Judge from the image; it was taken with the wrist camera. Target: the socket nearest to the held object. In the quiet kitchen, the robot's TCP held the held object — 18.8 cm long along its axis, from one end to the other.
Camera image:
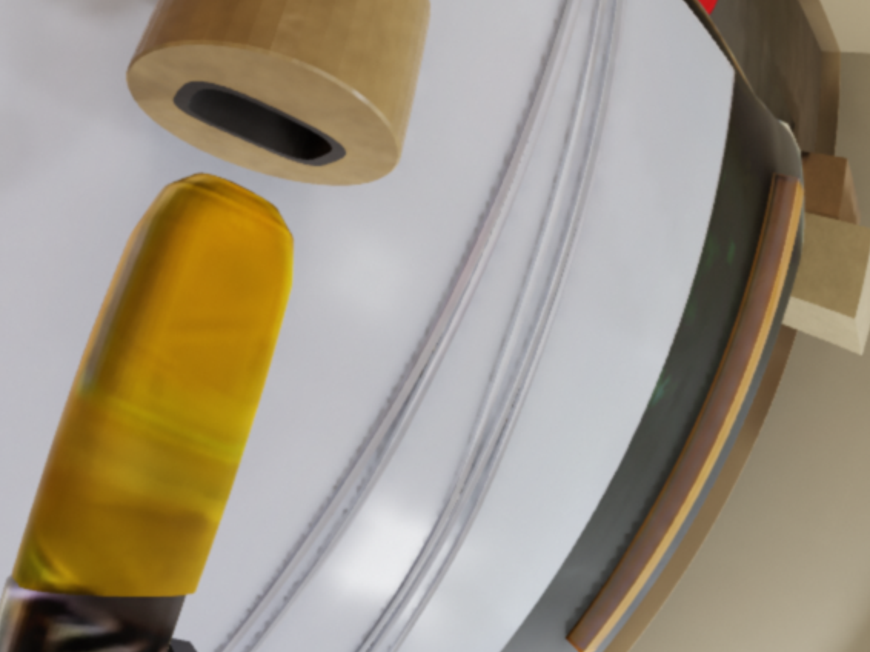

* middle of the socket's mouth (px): (259, 126)
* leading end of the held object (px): (235, 190)
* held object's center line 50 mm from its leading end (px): (146, 464)
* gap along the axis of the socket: 18 mm
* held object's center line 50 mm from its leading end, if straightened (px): (147, 456)
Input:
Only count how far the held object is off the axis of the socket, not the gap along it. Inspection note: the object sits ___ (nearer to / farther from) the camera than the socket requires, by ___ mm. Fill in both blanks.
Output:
Nearer to, 10 mm
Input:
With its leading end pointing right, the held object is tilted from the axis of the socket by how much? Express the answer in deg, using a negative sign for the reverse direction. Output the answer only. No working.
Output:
-0.5
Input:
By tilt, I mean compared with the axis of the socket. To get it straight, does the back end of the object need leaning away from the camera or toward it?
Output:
Away from the camera
